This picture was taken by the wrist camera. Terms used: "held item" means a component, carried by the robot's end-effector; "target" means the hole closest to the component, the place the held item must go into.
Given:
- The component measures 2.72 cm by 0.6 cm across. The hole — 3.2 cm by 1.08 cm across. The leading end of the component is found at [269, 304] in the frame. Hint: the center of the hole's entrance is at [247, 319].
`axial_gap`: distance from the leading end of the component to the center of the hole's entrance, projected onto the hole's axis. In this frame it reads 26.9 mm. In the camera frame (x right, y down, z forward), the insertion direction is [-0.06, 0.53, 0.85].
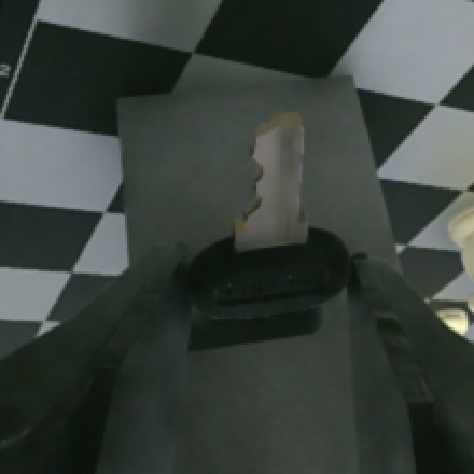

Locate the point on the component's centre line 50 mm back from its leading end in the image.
[271, 175]
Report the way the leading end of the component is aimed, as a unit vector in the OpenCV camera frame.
[-0.08, 0.43, 0.90]
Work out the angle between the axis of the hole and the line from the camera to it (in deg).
25°
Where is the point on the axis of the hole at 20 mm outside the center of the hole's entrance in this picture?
[245, 275]
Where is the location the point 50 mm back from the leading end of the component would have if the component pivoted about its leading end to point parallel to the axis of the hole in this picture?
[268, 139]
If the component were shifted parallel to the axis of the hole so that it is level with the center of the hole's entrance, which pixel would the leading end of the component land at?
[269, 361]
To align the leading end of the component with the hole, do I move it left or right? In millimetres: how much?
left, 4.3 mm
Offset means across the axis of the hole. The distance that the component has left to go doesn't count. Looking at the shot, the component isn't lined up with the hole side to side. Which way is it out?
Right
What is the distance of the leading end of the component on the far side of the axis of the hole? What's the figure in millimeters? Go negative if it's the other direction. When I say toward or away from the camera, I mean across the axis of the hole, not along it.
-9.5
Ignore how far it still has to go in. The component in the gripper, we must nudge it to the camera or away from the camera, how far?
Away from the camera, 9.5 mm.
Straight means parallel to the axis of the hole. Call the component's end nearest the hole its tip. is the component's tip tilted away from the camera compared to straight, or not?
yes
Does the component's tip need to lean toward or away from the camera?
It needs to lean toward the camera.
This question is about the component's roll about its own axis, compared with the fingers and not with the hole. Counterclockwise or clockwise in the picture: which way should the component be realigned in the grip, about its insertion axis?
clockwise
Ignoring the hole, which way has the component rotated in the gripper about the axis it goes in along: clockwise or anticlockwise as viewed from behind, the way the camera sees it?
anticlockwise
